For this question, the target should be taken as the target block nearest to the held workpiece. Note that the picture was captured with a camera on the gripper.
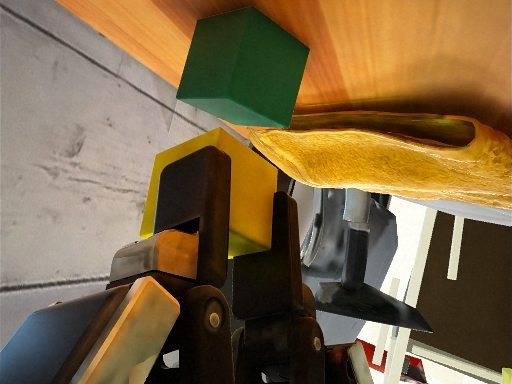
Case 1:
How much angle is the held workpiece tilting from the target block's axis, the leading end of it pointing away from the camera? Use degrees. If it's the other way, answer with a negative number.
+26
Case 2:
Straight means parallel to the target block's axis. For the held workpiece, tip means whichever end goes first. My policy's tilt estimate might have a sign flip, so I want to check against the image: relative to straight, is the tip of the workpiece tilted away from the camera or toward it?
The tip is tilted away from the camera.
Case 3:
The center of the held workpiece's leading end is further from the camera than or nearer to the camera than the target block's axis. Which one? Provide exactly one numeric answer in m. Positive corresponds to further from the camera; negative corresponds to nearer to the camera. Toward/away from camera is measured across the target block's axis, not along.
-0.0045
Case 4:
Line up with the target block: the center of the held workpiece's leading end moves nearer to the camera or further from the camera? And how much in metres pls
further, 0.0045 m
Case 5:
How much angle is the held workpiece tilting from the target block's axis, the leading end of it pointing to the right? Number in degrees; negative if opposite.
-7
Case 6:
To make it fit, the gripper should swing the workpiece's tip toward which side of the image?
Right
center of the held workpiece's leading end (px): (217,161)
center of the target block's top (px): (231,113)
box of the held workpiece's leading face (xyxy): [154, 125, 278, 188]
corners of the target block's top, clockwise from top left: (173,98), (227,97), (290,129), (235,125)
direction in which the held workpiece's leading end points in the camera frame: [0.07, -0.89, 0.45]
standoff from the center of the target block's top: 0.0175 m
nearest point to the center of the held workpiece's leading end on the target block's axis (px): (218,162)
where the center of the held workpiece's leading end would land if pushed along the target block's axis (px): (231,110)
